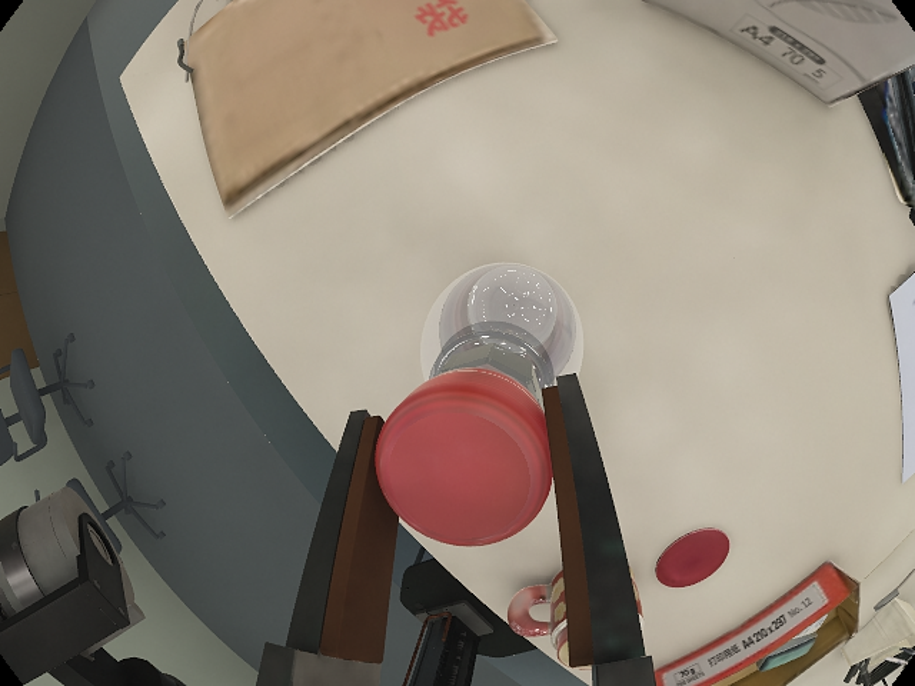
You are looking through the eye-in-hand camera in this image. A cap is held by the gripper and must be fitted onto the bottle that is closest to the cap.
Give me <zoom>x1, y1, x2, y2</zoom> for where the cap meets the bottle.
<zoom>340, 340, 560, 560</zoom>
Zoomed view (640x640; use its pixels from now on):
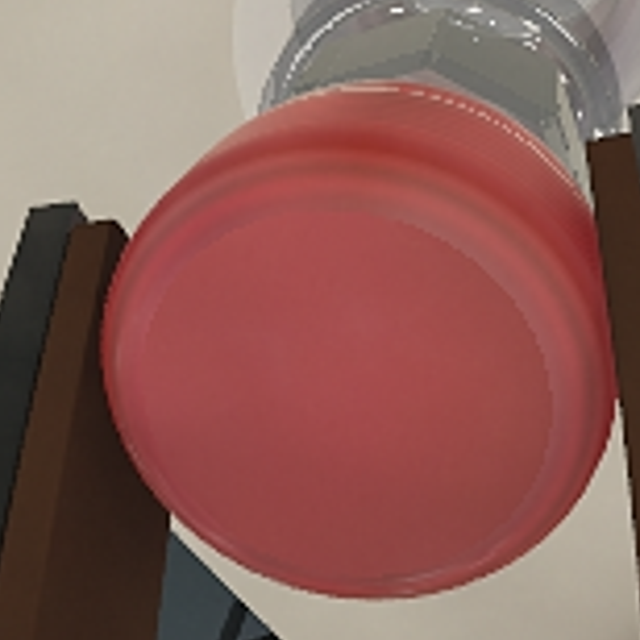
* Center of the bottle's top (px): (415,226)
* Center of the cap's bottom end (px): (388,294)
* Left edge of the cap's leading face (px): (183,227)
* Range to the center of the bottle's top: 8.2 cm
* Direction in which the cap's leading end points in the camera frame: [0.19, -0.12, 0.97]
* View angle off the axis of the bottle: 24°
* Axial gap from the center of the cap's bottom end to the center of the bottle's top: 3.6 mm
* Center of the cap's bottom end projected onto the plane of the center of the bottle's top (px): (395,272)
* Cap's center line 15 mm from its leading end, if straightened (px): (354,404)
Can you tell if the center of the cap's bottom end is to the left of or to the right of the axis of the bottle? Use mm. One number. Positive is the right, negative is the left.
-0.4
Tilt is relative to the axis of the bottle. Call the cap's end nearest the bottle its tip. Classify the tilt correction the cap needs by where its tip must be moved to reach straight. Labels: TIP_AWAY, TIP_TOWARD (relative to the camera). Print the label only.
TIP_TOWARD
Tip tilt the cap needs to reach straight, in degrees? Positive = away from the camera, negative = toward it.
-5°
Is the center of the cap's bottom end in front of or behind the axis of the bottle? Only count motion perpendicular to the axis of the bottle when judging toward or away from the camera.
Behind
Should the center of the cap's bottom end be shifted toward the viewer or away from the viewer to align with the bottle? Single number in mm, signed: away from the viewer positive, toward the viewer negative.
-4.1
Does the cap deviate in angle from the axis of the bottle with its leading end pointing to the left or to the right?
Right
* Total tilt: 5°
